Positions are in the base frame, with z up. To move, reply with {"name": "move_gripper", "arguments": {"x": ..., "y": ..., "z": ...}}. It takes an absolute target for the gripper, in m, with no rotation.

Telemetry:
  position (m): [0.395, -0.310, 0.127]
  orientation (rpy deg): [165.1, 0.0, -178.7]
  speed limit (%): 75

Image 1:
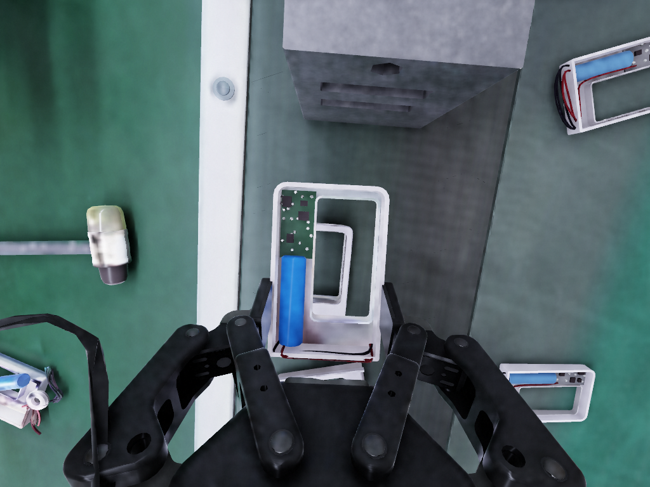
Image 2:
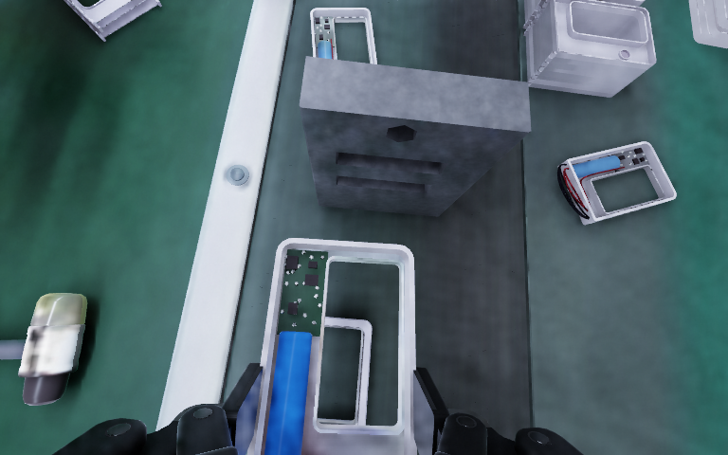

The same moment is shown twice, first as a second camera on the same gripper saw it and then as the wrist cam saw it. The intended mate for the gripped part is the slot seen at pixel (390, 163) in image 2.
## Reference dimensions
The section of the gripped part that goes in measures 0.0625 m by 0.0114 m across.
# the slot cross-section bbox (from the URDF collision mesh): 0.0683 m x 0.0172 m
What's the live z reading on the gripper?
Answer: 0.127 m
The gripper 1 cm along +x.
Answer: {"name": "move_gripper", "arguments": {"x": 0.405, "y": -0.310, "z": 0.127}}
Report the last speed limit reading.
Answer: 75%
